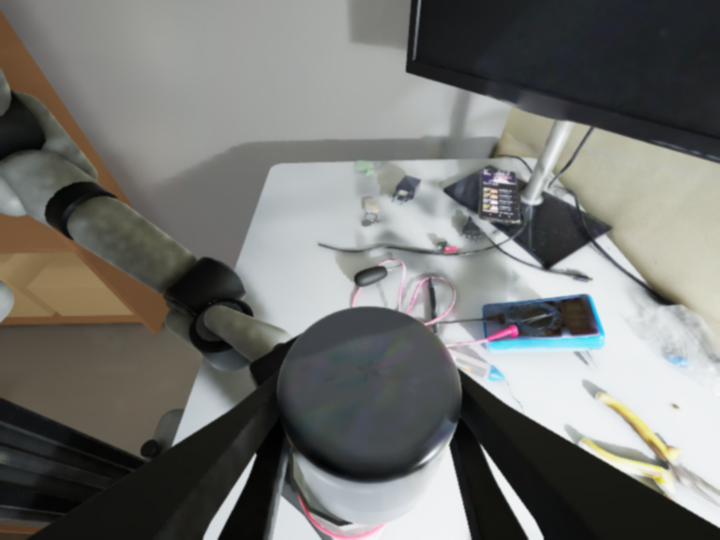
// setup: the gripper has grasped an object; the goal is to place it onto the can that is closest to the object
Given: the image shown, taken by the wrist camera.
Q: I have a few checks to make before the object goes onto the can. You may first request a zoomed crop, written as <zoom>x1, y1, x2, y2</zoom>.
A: <zoom>270, 280, 530, 540</zoom>
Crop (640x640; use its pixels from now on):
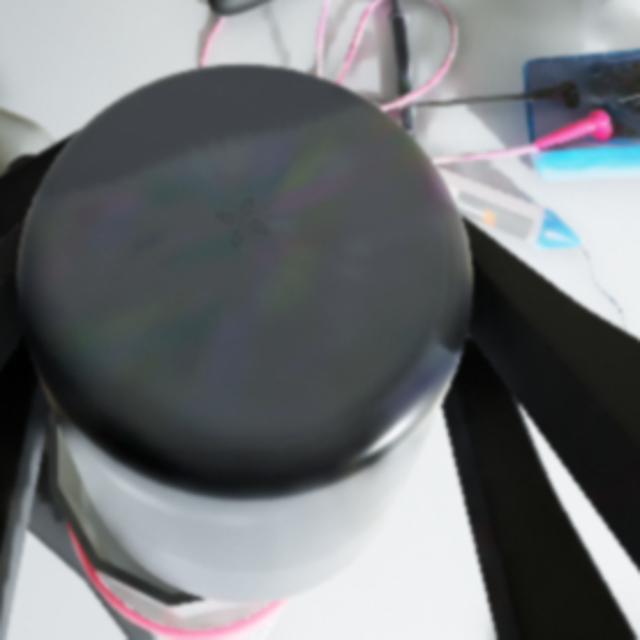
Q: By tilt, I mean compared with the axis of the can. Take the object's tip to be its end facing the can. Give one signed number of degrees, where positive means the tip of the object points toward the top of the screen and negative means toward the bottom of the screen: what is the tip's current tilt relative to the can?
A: -5
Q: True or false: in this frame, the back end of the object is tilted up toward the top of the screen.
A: True
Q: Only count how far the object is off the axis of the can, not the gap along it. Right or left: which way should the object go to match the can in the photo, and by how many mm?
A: Left, 8.2 mm
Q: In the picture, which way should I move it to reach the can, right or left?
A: left
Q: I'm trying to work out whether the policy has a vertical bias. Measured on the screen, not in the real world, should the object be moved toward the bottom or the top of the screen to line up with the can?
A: Bottom
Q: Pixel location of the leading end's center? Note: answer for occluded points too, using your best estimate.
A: (242, 387)
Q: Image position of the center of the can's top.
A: (192, 415)
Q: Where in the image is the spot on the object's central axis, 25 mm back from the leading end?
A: (242, 319)
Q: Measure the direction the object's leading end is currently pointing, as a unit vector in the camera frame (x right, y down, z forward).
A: [0.02, 0.74, 0.67]
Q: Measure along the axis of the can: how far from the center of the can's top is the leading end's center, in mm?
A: Unclear from nearly end-on: probably 0 to 14 mm. A look from the side would settle it.
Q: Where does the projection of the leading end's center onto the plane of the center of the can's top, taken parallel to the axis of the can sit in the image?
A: (242, 396)
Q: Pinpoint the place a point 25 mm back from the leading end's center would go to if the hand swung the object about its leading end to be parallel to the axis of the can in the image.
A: (242, 336)
